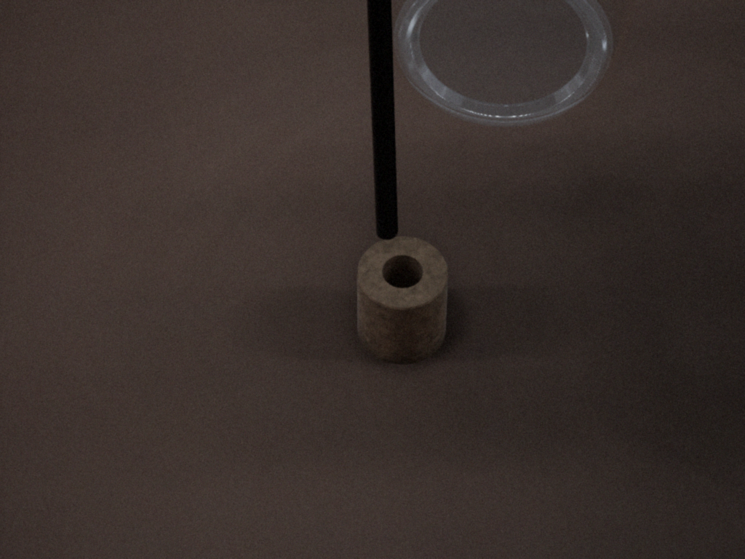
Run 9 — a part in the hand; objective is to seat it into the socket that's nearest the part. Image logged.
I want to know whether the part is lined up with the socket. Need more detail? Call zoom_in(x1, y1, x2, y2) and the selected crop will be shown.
zoom_in(290, 180, 440, 330)
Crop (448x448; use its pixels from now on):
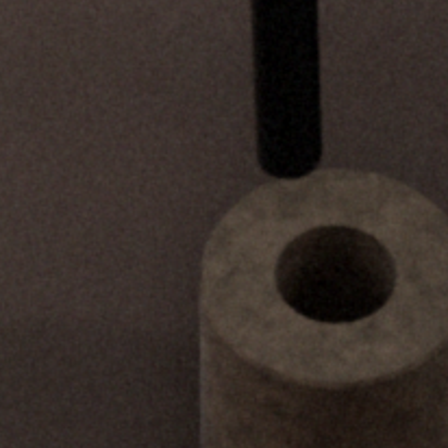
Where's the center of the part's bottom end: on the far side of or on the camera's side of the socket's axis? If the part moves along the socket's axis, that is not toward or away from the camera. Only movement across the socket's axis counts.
far side
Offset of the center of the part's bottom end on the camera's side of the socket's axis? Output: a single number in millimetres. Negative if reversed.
-1.7
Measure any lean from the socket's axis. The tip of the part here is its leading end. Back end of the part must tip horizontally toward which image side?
Right
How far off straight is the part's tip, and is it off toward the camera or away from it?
2°, toward the camera
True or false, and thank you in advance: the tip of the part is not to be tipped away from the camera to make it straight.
False
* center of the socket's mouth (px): (335, 274)
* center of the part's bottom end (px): (289, 154)
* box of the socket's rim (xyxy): [274, 225, 396, 323]
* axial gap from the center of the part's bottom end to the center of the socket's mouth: 15.3 mm
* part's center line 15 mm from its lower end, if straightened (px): (290, 48)
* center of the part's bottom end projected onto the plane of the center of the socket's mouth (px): (288, 258)
